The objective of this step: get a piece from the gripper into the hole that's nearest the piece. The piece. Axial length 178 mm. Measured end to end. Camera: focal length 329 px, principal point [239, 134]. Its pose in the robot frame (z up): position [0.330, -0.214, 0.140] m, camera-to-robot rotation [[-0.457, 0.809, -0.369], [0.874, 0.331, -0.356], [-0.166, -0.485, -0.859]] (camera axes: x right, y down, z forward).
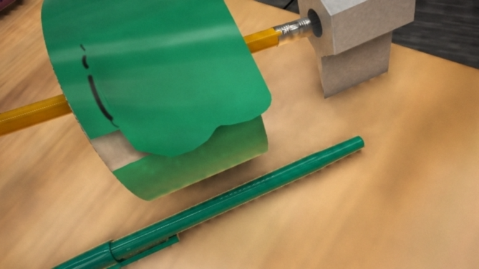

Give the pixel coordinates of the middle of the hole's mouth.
[314, 23]
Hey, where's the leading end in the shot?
[307, 26]
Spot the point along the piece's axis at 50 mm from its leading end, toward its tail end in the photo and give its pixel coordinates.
[191, 64]
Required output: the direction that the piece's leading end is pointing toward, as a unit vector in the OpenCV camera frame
[0.92, -0.35, 0.19]
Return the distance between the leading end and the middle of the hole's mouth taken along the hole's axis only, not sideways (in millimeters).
4 mm
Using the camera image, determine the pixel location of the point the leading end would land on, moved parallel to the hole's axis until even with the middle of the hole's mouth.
[315, 23]
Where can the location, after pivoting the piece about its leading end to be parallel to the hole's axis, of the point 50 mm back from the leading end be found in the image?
[194, 75]
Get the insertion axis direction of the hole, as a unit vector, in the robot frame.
[-0.76, 0.65, 0.00]
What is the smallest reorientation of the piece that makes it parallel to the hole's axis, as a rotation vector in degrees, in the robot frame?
[6, 7, -2]
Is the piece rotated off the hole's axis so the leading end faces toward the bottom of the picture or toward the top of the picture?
down
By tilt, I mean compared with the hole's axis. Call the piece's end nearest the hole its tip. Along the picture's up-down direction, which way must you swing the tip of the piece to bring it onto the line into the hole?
Upward
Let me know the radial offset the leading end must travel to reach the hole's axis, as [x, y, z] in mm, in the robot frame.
[-0.4, -0.5, -0.5]
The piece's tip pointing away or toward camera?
away
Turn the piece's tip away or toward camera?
toward
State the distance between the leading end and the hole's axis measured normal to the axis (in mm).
1 mm
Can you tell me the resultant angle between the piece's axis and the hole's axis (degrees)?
9°
